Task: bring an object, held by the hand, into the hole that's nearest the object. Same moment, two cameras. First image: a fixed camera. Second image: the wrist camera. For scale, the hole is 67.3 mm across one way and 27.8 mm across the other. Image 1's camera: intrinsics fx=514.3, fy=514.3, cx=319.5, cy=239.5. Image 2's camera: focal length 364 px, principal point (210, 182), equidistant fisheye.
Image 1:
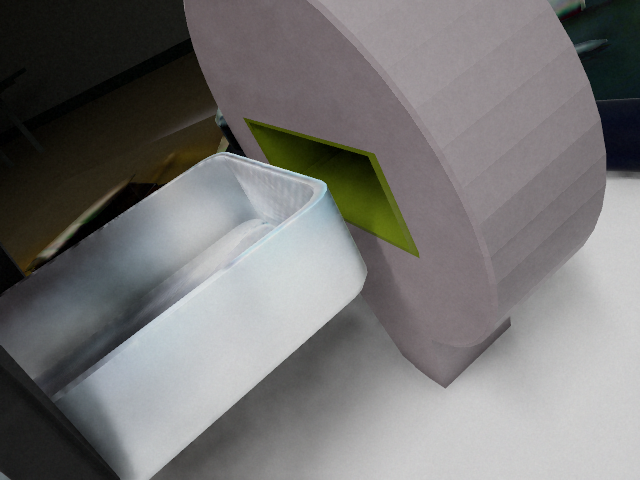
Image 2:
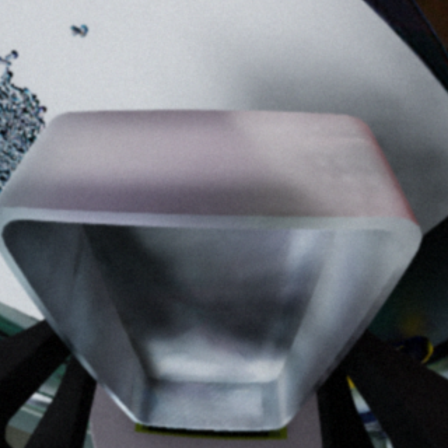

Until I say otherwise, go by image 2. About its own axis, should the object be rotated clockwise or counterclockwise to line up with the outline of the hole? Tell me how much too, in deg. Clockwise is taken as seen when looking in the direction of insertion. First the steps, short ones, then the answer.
Across its leading end, its midline runs from (146, 399) to (274, 404)
Matched to the hole, that would run from (146, 399) to (274, 404)
So it's rolled about 0°
=> 0°

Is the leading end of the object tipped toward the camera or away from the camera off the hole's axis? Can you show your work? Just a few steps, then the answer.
If it were straight, the object would be seen about 17° from end-on
It's seen about 15° from end-on
Its tail end leans 17 - 15 = 2° toward the camera, so its leading end points away from the camera
=> Away

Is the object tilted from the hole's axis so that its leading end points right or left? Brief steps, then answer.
Leading end at (210, 403)
50 mm back along its center line: (208, 368)
If it were straight, that would be at (217, 365)
The difference has a component of 8.3 px left
At about 2.85 px/mm, that's 8.3 / 2.85 = 2.9 mm
Its tail end leans asin(2.9 / 50) = 3° that way, so its leading end points right
=> Right

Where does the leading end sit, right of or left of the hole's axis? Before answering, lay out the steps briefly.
Leading end at (210, 403), hole at (212, 410)
Gap along the axis ≈ 11.9 mm
Pushed straight in, it lands at (208, 410)
Its miss has a component of 3.9 px left
Scale that way ≈ 2.02 px/mm
Offset = 3.9 / 2.02 = 1.9 mm
=> Left
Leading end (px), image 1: (288, 203)
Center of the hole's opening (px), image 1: (318, 177)
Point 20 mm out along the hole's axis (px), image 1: (262, 219)
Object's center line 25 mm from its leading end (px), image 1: (215, 259)
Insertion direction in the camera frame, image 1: [0.76, -0.61, 0.24]
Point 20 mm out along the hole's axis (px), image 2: (215, 399)
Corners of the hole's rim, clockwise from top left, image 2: (148, 380), (278, 387), (280, 436), (141, 429)
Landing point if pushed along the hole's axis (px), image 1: (321, 178)
